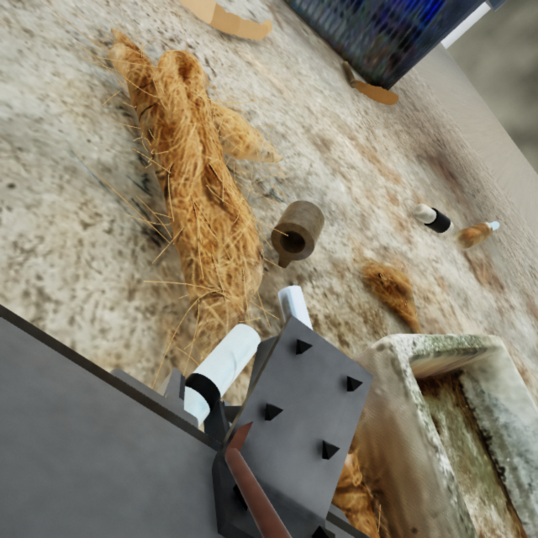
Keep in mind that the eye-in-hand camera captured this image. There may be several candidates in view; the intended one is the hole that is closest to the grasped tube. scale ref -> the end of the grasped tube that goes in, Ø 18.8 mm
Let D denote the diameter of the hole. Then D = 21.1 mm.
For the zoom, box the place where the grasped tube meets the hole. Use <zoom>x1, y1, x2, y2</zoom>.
<zoom>100, 210, 380, 490</zoom>
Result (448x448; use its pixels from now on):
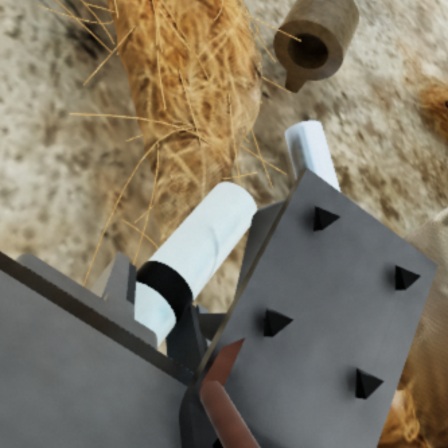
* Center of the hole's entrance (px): (307, 51)
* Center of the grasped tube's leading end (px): (235, 202)
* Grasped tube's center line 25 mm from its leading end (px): (197, 248)
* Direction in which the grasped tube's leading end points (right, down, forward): [0.46, -0.47, 0.76]
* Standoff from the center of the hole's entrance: 100.1 mm
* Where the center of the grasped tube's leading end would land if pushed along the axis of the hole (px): (310, 54)

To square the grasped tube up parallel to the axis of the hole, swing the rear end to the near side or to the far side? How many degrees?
Far side, 4 degrees

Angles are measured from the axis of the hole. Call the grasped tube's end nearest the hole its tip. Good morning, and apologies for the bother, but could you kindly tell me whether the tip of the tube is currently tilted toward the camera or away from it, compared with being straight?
Away

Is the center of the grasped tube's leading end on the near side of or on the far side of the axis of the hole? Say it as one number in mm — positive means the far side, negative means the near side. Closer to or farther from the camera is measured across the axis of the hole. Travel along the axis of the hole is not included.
0.7

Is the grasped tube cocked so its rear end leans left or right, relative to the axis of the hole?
Left
